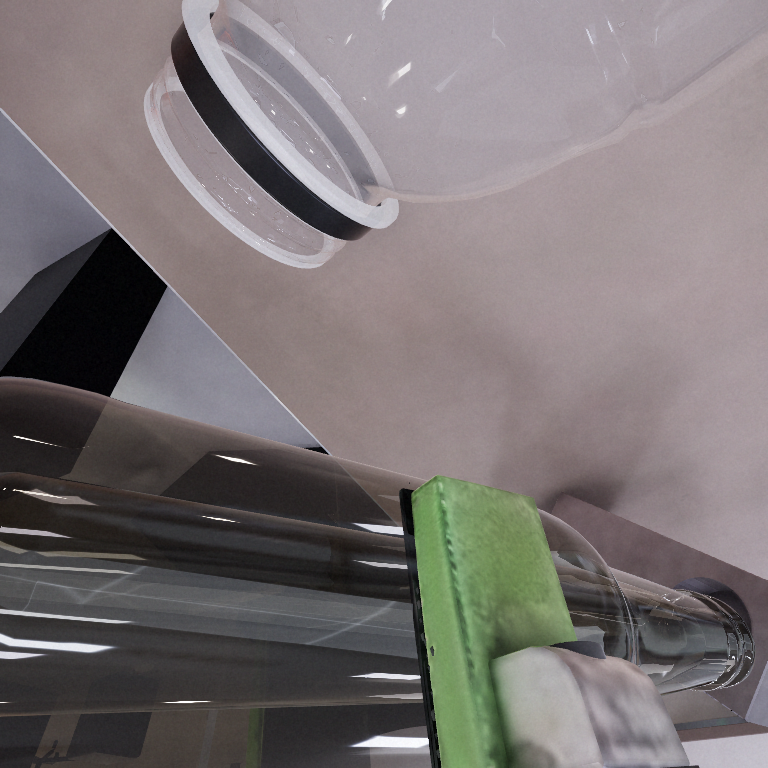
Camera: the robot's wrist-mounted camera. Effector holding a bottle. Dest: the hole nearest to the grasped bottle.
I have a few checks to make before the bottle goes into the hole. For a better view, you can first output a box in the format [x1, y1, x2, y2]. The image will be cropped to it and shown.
[498, 498, 768, 768]
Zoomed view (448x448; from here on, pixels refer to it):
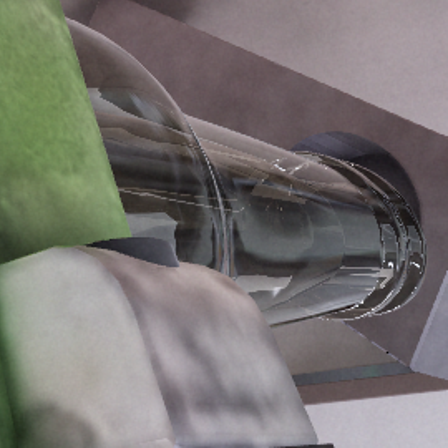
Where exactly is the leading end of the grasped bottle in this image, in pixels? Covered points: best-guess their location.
[351, 235]
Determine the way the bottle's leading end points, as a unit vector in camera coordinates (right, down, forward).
[0.81, 0.30, 0.50]
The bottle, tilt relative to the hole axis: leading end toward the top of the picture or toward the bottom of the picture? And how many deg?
8 deg up
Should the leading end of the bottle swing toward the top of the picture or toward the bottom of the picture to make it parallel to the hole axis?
down
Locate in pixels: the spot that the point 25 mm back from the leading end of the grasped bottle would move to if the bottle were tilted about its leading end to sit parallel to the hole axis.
[279, 206]
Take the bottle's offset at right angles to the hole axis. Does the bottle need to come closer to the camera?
No.
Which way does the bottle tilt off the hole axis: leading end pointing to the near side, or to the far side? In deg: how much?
2 deg to the far side
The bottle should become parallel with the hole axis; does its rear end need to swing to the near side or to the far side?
far side
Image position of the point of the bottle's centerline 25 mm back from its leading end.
[281, 229]
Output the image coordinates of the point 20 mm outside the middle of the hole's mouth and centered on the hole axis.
[289, 179]
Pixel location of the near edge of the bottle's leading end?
[430, 268]
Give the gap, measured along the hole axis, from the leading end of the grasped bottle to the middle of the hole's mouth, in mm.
10.3
